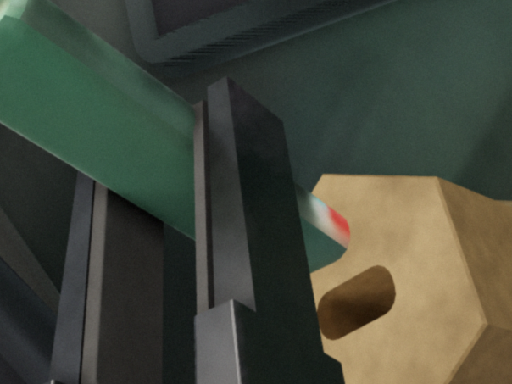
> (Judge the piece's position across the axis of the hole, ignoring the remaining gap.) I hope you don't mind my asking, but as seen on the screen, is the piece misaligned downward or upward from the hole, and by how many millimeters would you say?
Upward, 7.2 mm
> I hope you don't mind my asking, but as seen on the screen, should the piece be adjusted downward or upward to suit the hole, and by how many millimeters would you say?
Downward, 7.2 mm
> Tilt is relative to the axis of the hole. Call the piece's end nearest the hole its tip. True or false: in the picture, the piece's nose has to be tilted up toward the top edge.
True
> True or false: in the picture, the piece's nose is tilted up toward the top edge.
False
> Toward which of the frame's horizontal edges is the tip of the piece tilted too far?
Toward the bottom edge
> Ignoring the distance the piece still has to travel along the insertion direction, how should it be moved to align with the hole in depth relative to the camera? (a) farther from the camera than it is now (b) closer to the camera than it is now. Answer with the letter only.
a
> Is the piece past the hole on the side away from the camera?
No
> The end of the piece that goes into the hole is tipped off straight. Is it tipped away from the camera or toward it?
away
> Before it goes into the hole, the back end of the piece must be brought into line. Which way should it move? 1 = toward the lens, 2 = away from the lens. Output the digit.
2
